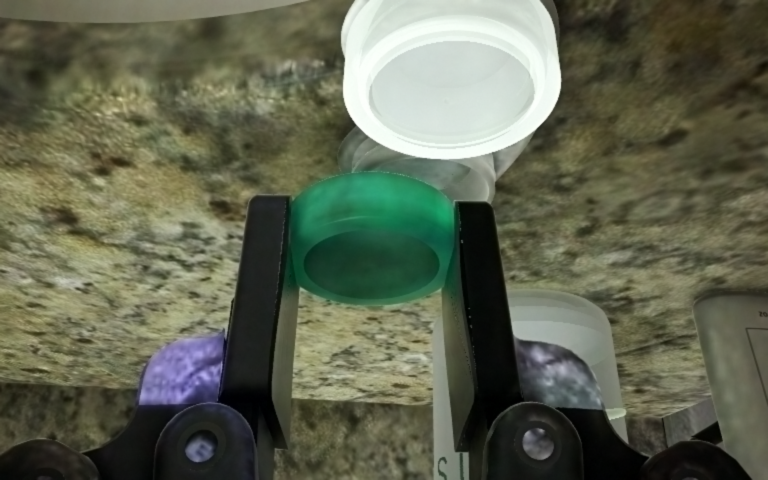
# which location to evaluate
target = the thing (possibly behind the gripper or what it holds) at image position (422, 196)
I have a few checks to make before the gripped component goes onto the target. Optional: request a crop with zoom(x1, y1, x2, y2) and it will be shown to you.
zoom(170, 10, 580, 420)
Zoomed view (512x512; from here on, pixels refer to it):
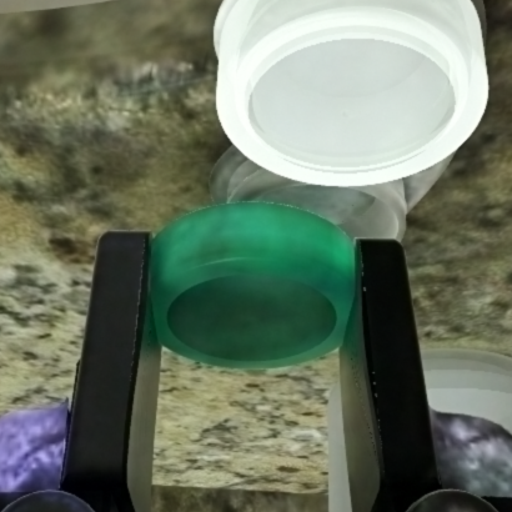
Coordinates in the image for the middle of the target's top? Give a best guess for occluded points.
[315, 232]
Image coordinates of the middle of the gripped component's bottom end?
[252, 267]
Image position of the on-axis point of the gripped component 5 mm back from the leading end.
[252, 296]
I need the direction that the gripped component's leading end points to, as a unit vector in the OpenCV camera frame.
[-0.01, -0.84, 0.55]
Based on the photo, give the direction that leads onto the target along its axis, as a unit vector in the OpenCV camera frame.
[0.02, -0.89, 0.46]
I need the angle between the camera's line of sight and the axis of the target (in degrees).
59
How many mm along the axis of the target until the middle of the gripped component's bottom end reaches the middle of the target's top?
6.5 mm
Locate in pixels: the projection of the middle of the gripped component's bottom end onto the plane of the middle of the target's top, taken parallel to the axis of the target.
[253, 228]
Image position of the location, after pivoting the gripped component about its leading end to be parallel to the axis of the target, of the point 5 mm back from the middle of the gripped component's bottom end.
[251, 298]
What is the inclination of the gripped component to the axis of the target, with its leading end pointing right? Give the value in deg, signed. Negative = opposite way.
-2
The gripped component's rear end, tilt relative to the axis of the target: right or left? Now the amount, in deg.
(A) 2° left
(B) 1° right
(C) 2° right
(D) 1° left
C
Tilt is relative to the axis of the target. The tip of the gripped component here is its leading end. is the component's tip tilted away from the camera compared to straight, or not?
yes
